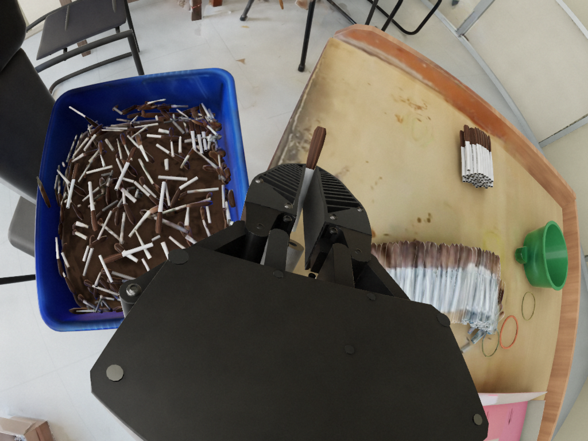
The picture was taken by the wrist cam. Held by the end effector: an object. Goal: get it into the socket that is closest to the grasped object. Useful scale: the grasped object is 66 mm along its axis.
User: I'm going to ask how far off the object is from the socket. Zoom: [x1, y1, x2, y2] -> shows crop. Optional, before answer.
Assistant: [250, 170, 350, 270]
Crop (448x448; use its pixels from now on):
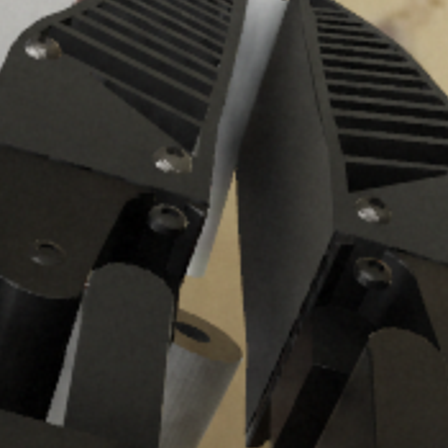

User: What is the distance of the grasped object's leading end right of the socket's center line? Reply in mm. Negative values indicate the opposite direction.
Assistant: -4

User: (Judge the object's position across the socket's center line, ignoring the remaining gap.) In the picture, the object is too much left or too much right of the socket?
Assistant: Too much left

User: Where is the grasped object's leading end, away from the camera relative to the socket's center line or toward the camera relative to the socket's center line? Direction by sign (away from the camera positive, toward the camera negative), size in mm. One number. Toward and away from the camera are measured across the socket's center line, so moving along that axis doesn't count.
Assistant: -4

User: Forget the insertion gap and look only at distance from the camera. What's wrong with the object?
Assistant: Too close to the camera.

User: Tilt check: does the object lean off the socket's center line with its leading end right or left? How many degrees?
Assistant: Right, 10°

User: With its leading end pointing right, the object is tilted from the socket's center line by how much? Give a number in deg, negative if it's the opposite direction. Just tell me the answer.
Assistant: 10
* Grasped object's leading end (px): (188, 271)
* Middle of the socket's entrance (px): (192, 332)
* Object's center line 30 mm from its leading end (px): (247, 65)
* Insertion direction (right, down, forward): [-0.42, 0.88, 0.24]
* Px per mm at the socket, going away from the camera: 2.2
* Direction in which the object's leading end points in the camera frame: [-0.26, 0.93, 0.24]
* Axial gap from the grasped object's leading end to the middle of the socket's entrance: 9 mm
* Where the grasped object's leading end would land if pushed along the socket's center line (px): (161, 327)
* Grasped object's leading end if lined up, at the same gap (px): (219, 278)
